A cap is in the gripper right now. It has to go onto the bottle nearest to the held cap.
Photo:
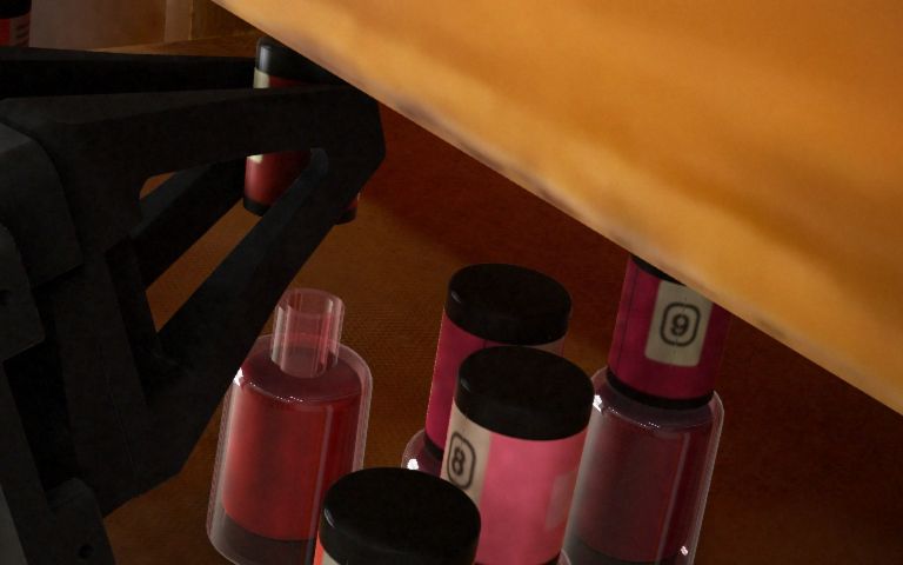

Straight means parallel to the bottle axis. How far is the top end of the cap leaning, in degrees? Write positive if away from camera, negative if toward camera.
+9°
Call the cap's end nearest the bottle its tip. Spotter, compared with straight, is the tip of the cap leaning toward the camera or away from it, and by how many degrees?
Toward the camera, 9°
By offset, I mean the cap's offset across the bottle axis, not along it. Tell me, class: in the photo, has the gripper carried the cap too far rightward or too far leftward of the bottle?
It has carried it too far leftward.
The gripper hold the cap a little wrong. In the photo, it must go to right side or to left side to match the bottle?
Right side
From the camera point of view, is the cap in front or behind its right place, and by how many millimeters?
Behind, 8.1 mm
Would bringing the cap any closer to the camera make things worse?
No
